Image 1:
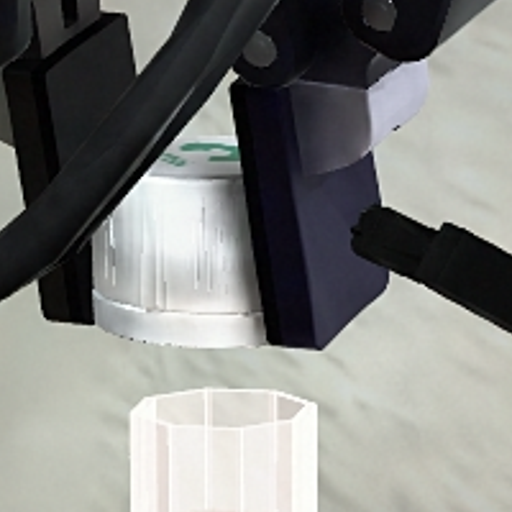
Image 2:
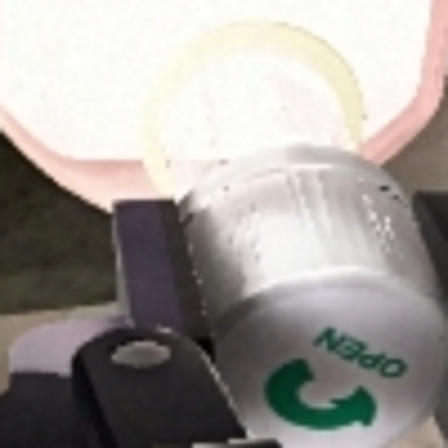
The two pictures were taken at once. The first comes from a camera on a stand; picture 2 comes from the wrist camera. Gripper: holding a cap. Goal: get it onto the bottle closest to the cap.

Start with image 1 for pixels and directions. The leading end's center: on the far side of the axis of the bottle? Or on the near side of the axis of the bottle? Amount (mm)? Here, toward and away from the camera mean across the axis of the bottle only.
4 mm to the near side
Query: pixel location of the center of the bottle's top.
[223, 408]
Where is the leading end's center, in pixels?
[213, 325]
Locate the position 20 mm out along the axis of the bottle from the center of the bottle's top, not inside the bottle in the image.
[221, 262]
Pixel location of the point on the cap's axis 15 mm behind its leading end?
[210, 215]
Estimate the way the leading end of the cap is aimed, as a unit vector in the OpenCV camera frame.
[0.04, 0.97, 0.24]
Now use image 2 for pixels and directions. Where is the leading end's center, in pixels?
[285, 249]
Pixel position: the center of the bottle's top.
[276, 214]
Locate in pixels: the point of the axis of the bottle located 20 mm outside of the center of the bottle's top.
[299, 315]
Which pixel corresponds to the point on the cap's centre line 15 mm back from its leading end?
[305, 330]
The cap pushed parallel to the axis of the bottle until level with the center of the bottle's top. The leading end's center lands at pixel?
[271, 190]
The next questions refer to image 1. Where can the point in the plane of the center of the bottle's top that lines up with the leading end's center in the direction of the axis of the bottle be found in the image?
[214, 414]
